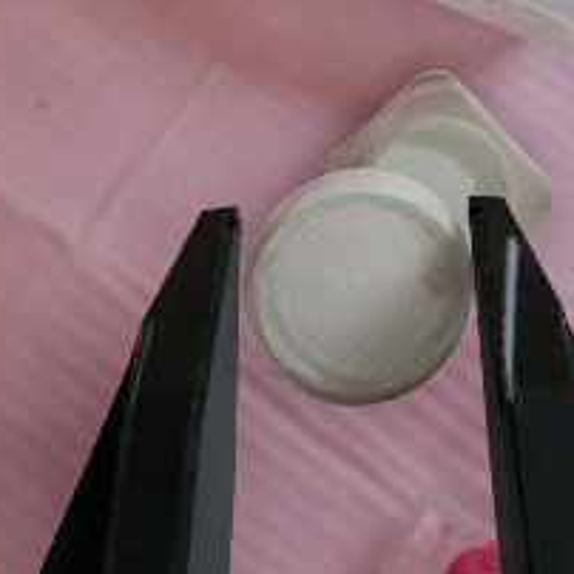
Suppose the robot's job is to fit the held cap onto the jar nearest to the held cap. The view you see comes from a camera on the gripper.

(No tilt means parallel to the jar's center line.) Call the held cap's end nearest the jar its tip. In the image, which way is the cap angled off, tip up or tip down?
Tip up
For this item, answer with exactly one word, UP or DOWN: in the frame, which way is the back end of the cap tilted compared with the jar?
DOWN
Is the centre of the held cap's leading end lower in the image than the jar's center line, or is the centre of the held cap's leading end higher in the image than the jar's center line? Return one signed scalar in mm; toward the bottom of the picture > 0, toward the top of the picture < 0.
6.1
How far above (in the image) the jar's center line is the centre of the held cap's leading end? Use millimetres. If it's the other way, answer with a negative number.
-6.1
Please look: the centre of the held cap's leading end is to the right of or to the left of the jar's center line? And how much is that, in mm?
11.7 mm left
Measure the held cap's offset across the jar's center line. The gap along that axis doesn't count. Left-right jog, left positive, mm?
-11.7 mm
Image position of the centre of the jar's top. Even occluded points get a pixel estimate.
(435, 200)
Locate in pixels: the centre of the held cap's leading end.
(360, 275)
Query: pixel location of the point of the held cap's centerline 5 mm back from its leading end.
(359, 293)
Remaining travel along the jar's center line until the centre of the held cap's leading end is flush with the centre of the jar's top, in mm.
Can't tell exactly from nearly end-on: about 11 to 28 mm. A look from the side would settle it.
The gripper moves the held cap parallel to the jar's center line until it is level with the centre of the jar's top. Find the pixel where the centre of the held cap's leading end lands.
(361, 241)
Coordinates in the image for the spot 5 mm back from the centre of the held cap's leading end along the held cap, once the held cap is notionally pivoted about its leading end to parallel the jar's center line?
(359, 286)
